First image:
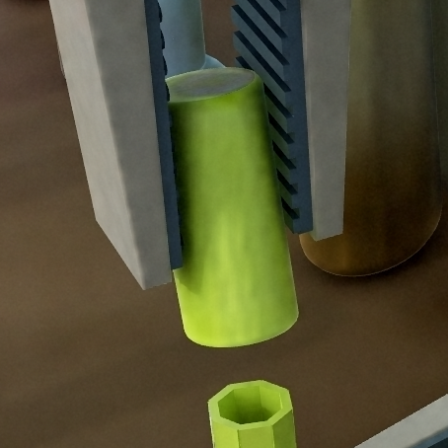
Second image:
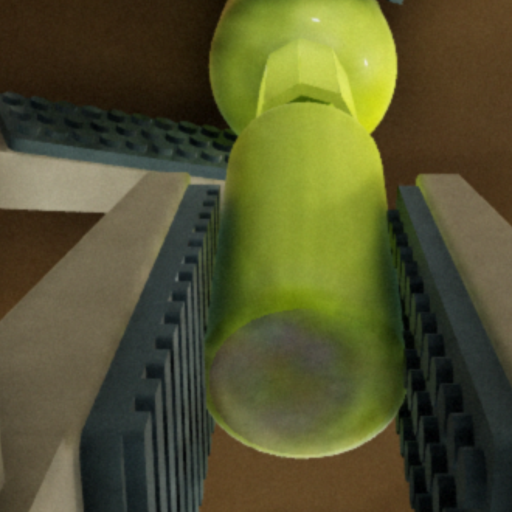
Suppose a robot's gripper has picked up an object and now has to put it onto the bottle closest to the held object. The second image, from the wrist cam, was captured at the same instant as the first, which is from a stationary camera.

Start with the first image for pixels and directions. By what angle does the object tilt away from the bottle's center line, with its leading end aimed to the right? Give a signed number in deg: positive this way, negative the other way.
3

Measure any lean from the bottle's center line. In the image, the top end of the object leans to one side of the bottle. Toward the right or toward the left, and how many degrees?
Toward the left, 3°

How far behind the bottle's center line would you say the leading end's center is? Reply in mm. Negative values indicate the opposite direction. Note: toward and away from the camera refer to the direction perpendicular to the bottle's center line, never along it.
0.6

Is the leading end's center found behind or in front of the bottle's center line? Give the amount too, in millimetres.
Behind, 0.6 mm

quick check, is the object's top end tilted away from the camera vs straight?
yes

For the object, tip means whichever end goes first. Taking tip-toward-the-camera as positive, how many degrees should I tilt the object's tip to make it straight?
-12 degrees
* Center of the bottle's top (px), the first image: (250, 404)
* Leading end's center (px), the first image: (242, 326)
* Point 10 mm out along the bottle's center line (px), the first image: (243, 348)
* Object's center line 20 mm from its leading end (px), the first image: (220, 196)
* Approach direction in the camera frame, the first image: [0.09, 0.83, 0.55]
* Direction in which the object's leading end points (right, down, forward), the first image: [0.16, 0.92, 0.36]
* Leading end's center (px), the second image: (304, 170)
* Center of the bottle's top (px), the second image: (306, 136)
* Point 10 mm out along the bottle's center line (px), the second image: (307, 157)
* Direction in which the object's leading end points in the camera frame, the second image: [0.00, -0.61, 0.80]
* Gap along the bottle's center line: 13.5 mm
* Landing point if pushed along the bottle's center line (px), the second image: (303, 140)
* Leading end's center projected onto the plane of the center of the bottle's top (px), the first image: (251, 402)

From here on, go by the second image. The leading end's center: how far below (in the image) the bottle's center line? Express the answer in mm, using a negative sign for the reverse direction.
0.5
